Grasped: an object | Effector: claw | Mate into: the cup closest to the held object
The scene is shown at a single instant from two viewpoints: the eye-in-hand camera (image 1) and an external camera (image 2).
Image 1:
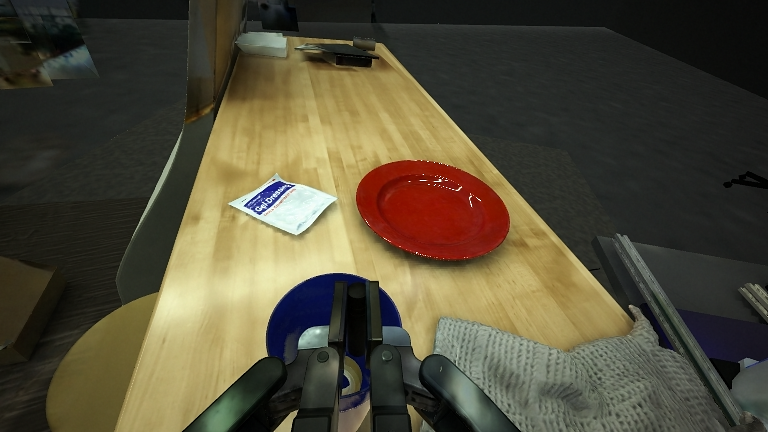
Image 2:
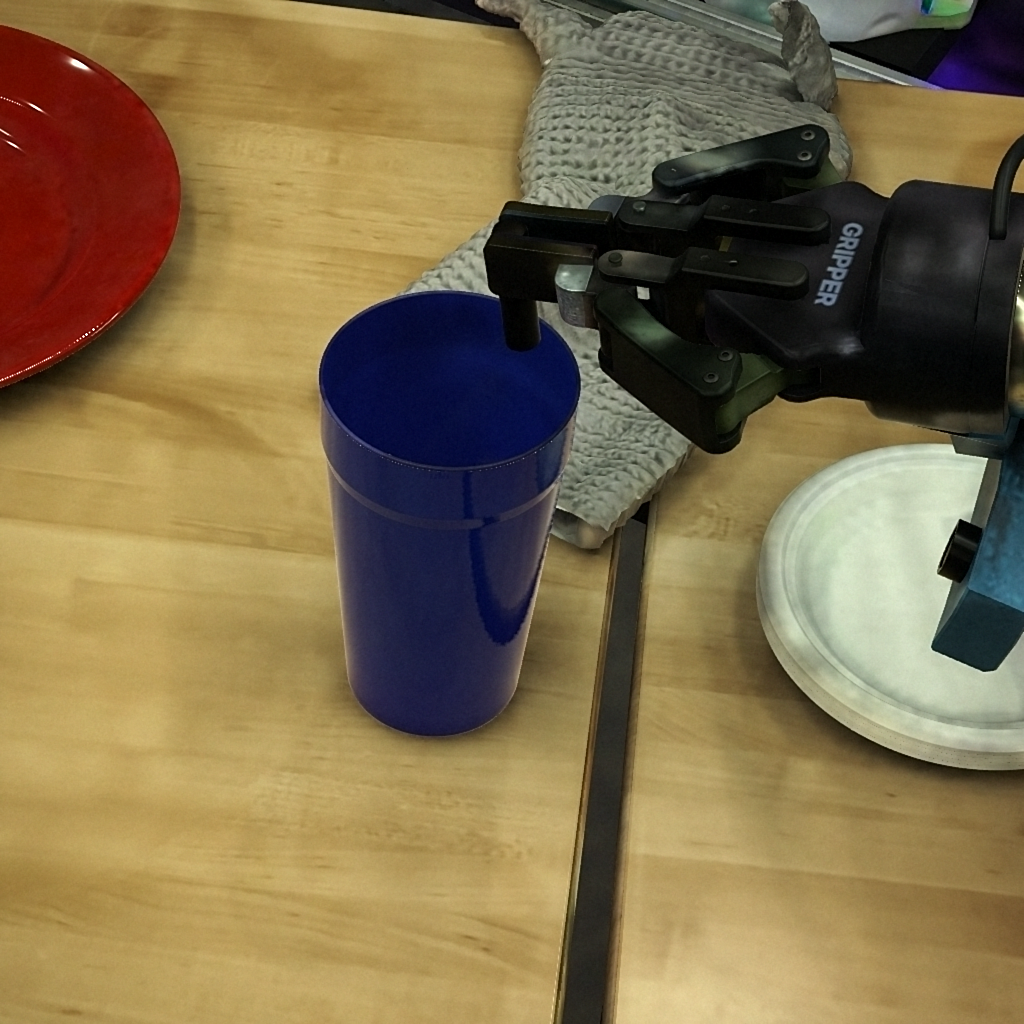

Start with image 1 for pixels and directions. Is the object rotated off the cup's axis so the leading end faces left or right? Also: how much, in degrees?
Right, 4°
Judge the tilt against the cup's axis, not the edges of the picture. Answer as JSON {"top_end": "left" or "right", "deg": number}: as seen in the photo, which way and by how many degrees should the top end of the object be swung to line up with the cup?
{"top_end": "right", "deg": 4}
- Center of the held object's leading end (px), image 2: (522, 339)
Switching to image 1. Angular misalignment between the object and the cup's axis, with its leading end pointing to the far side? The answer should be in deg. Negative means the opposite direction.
-8
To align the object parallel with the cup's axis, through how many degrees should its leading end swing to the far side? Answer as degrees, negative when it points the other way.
8
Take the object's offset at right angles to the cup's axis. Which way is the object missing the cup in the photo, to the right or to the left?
It's missing it to the right.
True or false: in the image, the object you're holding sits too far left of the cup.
False
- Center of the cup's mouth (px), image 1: (336, 325)
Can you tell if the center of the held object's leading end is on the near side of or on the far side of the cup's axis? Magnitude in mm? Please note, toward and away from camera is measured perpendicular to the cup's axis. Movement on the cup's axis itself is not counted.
Near side, 19.8 mm
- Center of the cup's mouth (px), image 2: (450, 376)
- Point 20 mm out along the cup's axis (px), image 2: (452, 331)
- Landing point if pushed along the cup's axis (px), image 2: (520, 366)
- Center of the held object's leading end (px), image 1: (357, 347)
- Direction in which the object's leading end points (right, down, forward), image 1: [-0.05, 0.83, 0.55]
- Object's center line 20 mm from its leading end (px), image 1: (357, 325)
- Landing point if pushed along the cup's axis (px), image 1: (356, 357)
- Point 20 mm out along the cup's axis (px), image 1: (337, 308)
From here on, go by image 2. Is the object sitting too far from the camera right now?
Yes
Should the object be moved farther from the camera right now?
No
